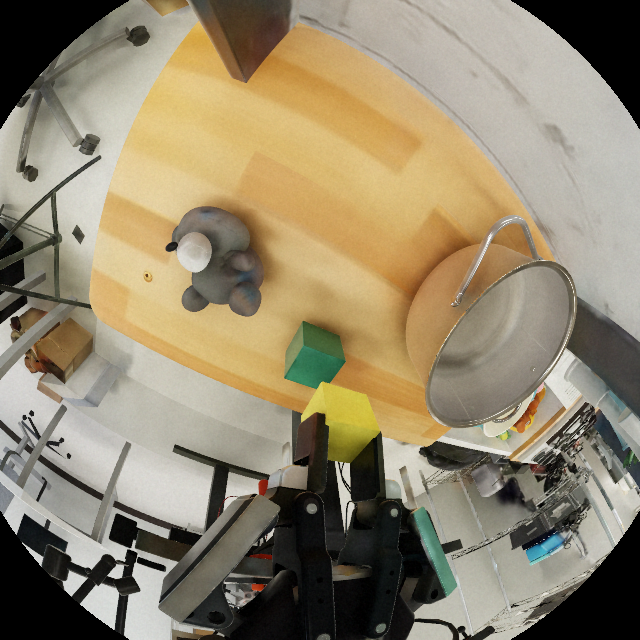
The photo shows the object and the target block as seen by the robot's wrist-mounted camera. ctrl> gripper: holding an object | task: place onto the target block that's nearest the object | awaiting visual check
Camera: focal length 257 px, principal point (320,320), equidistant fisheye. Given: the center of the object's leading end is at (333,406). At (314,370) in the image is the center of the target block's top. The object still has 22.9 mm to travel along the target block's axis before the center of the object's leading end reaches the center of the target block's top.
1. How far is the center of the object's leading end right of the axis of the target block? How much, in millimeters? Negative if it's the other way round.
8.7
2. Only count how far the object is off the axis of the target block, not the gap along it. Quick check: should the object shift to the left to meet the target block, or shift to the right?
It should shift to the left.
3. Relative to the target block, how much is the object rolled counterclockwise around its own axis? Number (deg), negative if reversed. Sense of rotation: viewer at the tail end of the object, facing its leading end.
2
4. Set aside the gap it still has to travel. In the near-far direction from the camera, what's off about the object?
It's too far from the camera.
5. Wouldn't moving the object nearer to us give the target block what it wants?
Yes
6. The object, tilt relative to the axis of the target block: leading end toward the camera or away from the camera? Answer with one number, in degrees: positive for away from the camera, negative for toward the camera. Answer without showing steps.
6
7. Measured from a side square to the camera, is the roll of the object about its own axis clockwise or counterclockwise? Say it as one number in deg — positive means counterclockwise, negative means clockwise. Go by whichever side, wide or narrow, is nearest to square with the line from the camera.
-36
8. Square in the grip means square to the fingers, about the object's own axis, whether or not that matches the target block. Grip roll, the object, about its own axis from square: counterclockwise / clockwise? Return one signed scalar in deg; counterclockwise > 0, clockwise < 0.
2
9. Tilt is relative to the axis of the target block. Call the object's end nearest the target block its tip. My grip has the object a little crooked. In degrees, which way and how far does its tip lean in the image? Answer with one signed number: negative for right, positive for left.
2°
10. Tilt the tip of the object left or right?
Right
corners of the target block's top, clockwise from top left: (303,344), (346,361), (323,392), (283,378)
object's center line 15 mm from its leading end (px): (337,424)
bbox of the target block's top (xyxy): [283, 344, 346, 392]
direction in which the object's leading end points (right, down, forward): [-0.10, -0.40, 0.91]
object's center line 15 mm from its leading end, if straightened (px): (336,426)
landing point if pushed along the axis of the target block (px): (329,379)
